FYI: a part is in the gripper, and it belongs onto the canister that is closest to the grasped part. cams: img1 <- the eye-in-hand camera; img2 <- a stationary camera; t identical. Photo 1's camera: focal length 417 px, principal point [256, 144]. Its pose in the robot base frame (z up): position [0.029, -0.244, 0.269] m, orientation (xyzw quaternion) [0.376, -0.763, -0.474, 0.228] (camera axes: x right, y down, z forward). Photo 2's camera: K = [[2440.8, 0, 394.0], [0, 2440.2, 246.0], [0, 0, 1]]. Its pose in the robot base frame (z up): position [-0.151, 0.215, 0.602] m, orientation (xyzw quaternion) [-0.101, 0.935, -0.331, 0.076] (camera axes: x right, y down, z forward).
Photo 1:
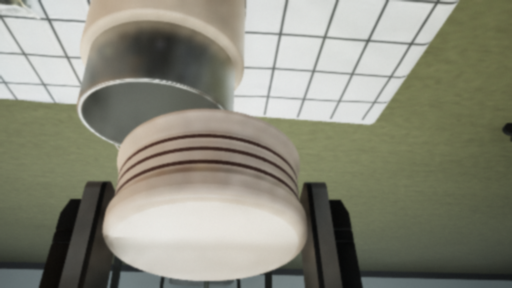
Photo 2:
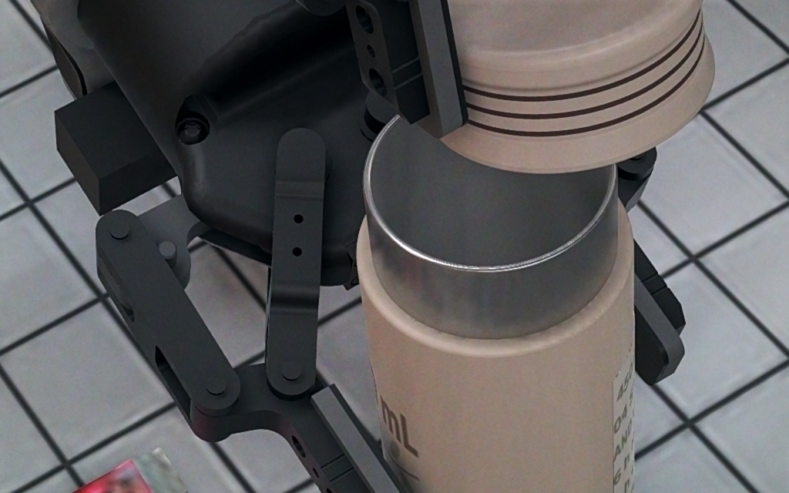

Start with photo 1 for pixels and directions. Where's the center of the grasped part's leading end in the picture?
[210, 168]
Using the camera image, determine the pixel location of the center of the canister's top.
[157, 123]
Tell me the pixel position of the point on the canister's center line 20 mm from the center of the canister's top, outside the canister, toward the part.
[150, 172]
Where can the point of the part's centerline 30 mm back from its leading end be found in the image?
[207, 245]
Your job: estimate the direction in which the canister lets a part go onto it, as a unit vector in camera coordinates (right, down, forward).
[0.01, -0.89, 0.45]
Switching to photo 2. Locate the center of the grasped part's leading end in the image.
[567, 81]
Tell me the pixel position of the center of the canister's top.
[489, 172]
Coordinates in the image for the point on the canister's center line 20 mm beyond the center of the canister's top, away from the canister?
[485, 111]
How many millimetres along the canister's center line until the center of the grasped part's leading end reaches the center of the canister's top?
17 mm
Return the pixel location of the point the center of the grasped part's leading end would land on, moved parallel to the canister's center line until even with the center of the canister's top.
[568, 133]
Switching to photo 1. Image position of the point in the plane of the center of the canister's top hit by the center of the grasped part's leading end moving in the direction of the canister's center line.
[213, 127]
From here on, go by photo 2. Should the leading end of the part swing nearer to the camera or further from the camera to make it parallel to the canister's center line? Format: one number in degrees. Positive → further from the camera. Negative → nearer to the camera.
10
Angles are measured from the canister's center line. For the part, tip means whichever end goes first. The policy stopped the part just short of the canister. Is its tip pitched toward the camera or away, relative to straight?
Its tip is pitched toward the camera.
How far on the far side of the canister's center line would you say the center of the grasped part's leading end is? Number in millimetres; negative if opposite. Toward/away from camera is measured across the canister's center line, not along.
10
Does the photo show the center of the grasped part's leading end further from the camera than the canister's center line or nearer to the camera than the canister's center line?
further
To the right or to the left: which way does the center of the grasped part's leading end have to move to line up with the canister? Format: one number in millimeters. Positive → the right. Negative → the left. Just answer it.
-18
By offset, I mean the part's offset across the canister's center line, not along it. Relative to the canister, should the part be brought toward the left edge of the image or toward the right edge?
It should be brought toward the left edge.
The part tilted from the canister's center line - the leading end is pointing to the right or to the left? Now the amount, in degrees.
right, 5 degrees
